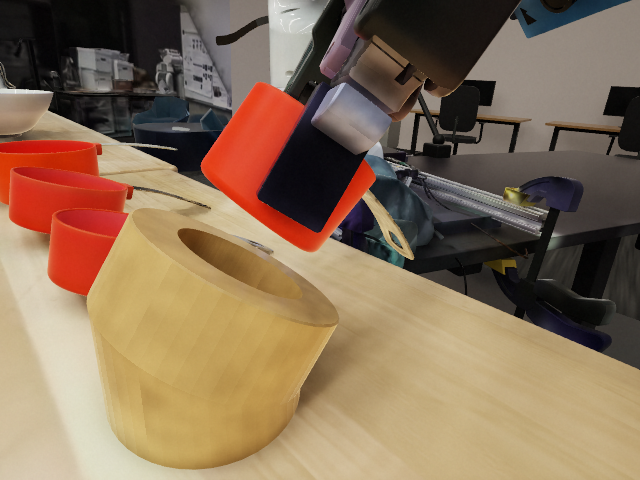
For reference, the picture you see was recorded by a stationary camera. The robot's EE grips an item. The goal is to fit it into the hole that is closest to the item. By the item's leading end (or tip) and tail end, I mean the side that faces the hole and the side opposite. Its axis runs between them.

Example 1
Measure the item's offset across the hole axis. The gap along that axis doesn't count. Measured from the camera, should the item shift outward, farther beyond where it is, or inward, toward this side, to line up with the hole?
Outward

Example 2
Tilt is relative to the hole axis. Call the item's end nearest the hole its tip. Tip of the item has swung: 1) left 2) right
1

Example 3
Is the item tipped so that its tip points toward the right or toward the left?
Its tip points toward the left.

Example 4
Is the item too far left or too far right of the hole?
left

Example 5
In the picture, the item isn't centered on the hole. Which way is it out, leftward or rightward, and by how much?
Leftward, 4 mm

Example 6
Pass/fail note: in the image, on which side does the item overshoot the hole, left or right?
Left
